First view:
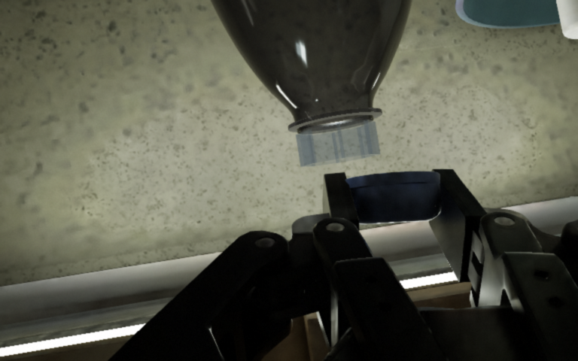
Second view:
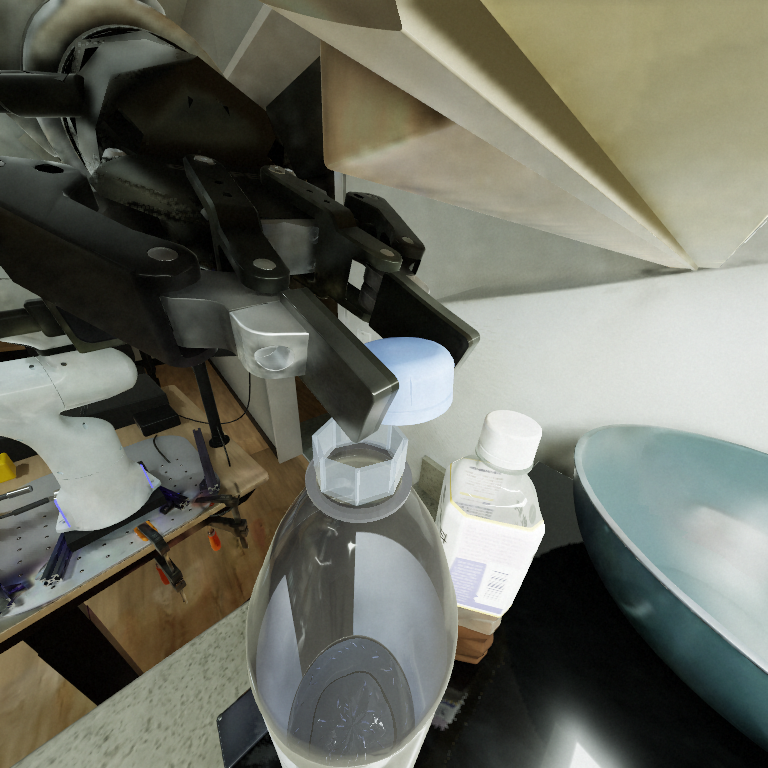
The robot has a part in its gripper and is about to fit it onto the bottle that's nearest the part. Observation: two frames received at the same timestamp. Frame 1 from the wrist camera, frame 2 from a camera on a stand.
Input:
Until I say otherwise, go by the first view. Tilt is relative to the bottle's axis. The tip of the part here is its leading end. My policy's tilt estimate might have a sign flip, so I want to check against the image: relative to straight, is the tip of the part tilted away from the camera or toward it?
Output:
The tip is tilted away from the camera.
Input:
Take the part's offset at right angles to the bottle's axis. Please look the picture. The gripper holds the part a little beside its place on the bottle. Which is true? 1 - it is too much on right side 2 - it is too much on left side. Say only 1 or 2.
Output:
1
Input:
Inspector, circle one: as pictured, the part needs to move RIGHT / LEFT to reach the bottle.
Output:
Left
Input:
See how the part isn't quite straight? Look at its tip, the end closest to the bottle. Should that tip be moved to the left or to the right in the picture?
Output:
Left
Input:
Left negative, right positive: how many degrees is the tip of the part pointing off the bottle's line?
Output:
4.3°
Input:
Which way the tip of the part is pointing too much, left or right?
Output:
It points too much to the right.
